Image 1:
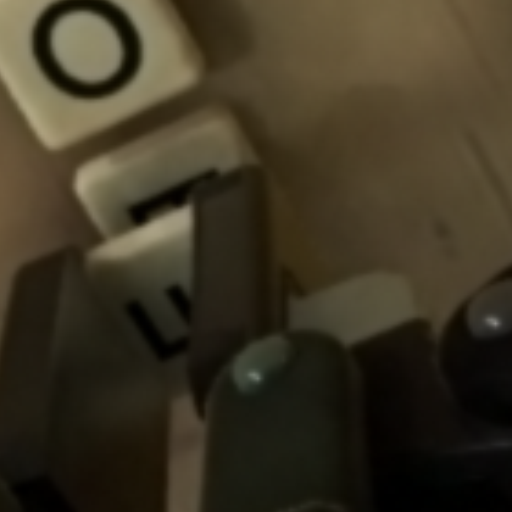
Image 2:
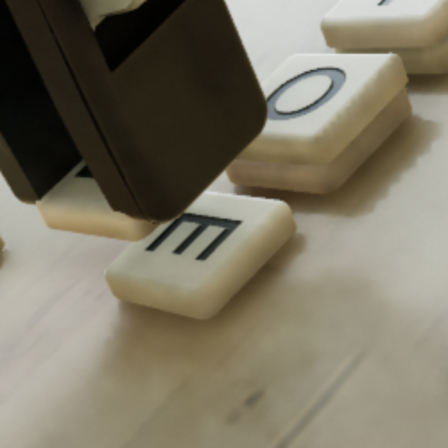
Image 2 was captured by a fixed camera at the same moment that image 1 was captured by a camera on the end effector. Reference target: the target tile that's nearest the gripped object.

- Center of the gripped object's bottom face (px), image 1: [193, 290]
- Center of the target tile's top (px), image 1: [186, 218]
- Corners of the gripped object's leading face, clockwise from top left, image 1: [69, 258], [230, 182], [315, 319], [158, 389]
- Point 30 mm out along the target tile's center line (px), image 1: [187, 370]
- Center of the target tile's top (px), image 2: [190, 237]
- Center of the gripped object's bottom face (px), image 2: [139, 188]
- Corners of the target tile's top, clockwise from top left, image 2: [95, 273], [186, 184], [292, 197], [195, 296]
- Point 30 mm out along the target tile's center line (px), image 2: [92, 38]
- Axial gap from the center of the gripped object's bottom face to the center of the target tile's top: 10.2 mm
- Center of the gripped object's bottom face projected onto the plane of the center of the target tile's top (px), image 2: [171, 251]
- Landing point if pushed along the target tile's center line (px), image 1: [192, 243]
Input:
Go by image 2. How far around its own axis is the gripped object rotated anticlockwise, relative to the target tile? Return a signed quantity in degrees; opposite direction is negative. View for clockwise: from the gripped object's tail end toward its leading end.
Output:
1
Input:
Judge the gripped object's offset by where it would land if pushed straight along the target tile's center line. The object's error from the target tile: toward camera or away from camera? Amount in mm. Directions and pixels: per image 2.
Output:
Toward camera, 1.0 mm.
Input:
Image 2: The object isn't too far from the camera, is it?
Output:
No, it isn't.
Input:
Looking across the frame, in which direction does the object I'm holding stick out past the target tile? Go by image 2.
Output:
To the left.
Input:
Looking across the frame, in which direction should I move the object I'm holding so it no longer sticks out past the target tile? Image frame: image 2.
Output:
To the right.
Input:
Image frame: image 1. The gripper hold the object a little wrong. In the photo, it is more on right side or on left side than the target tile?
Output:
Right side
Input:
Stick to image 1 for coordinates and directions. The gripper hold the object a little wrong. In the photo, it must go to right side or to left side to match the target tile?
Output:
Left side
